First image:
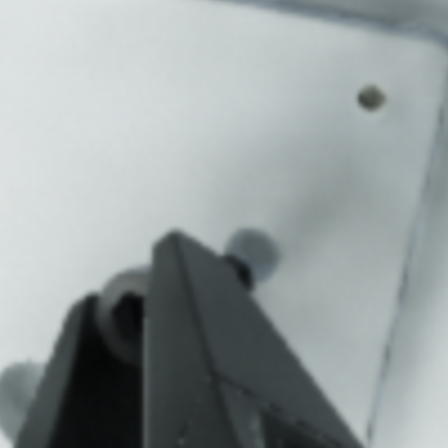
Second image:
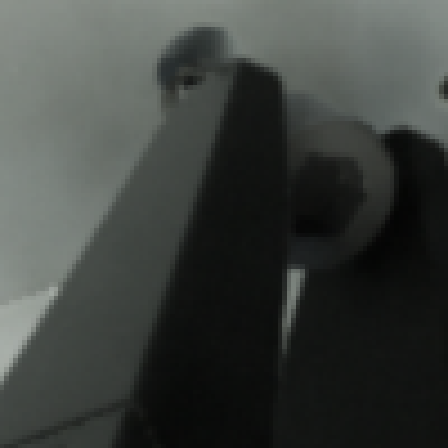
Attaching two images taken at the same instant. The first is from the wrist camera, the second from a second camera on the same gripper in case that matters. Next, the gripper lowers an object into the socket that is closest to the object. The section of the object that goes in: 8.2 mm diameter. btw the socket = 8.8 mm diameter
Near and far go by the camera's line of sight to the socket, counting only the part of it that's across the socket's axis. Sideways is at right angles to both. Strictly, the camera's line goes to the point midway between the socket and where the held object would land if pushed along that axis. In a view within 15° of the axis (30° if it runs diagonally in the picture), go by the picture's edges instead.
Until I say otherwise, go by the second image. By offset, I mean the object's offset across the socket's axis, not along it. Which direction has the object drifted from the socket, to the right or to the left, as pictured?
It has drifted to the left.
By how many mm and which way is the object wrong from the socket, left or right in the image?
2 mm left
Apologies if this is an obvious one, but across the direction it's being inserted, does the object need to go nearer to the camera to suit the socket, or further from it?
further
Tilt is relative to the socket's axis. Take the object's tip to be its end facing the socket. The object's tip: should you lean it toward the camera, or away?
toward
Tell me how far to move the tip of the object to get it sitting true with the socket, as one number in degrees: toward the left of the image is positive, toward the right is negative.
-9°
